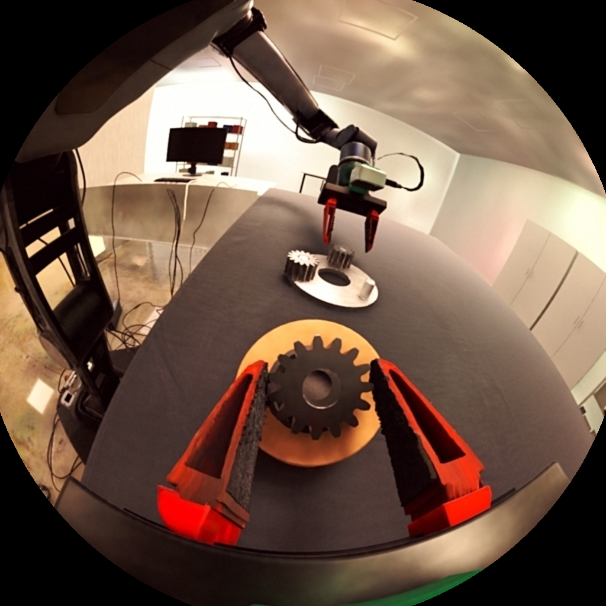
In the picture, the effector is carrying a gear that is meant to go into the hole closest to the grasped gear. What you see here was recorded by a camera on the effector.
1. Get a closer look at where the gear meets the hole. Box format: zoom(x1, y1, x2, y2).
zoom(240, 290, 400, 450)
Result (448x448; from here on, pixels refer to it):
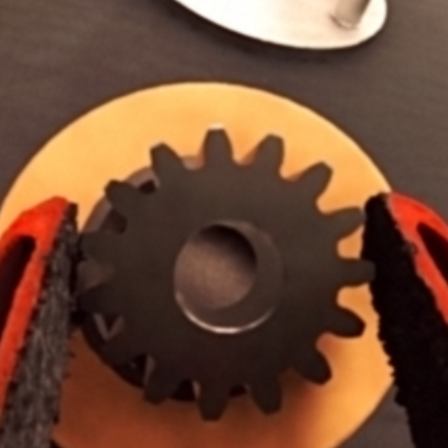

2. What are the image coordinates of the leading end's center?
(214, 266)

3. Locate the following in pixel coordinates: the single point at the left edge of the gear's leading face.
(93, 267)

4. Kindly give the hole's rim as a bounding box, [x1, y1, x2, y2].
[86, 169, 311, 383]

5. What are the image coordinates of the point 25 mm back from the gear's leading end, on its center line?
(229, 276)

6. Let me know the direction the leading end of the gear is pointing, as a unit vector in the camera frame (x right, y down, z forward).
[-0.02, 0.31, 0.95]

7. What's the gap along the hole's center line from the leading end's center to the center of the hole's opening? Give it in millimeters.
Unclear from nearly end-on: about 6 to 19 mm. A look from the side would settle it.

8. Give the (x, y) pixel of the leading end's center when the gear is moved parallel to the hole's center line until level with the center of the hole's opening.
(214, 277)

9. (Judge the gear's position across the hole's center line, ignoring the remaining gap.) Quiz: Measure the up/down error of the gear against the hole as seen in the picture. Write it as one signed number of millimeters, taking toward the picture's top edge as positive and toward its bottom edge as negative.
-1.0 mm

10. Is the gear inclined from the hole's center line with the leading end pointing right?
No

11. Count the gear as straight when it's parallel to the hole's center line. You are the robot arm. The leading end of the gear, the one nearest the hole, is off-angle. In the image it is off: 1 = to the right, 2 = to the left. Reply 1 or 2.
2

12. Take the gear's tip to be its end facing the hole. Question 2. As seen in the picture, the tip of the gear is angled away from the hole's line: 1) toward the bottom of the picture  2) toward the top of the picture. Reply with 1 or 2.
2

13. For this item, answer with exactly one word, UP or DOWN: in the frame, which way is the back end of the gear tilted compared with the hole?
DOWN

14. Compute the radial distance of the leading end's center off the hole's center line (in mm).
3.1 mm
